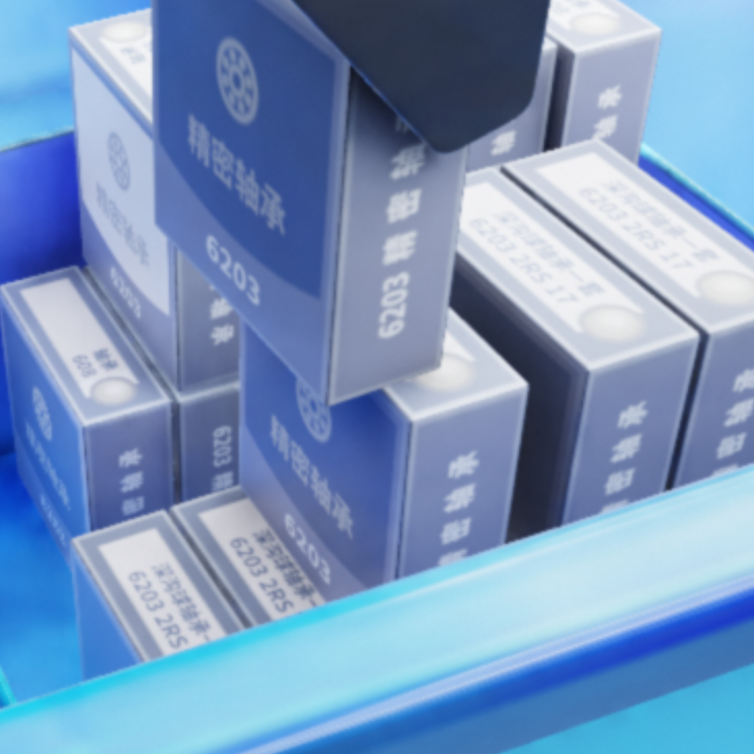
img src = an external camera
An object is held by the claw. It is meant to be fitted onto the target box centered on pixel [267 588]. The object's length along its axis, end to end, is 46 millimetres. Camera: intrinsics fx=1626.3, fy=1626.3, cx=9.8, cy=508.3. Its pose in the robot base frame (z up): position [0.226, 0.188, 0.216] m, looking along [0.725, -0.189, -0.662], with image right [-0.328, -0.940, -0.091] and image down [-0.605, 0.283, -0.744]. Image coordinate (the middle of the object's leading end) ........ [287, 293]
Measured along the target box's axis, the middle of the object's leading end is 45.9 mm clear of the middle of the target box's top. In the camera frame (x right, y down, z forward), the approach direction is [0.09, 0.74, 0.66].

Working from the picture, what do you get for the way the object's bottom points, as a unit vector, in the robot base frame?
[0.02, 0.01, -1.00]
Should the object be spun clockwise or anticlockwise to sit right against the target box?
clockwise
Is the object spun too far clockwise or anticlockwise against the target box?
anticlockwise
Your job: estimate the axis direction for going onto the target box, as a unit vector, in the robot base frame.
[0.00, 0.00, -1.00]
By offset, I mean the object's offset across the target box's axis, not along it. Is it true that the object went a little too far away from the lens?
Yes
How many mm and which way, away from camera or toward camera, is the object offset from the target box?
7 mm away from the camera.
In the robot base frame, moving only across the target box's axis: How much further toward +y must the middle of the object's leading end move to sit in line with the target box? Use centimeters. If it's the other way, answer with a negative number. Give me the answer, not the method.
0.5
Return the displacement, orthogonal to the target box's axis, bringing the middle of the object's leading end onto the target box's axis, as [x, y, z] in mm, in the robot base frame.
[-5.7, 5.0, 0.0]
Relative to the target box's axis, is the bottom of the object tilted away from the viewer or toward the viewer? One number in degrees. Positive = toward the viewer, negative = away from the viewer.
-1
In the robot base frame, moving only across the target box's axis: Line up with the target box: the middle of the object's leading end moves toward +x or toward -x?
-x
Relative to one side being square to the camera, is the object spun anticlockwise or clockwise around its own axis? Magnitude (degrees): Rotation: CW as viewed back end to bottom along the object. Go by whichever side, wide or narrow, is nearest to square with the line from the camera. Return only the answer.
Anticlockwise, 31 degrees
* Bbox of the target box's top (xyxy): [172, 483, 371, 704]
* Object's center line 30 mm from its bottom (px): [298, 77]
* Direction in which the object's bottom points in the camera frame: [0.07, 0.74, 0.67]
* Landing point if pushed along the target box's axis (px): [281, 553]
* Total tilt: 1 degree
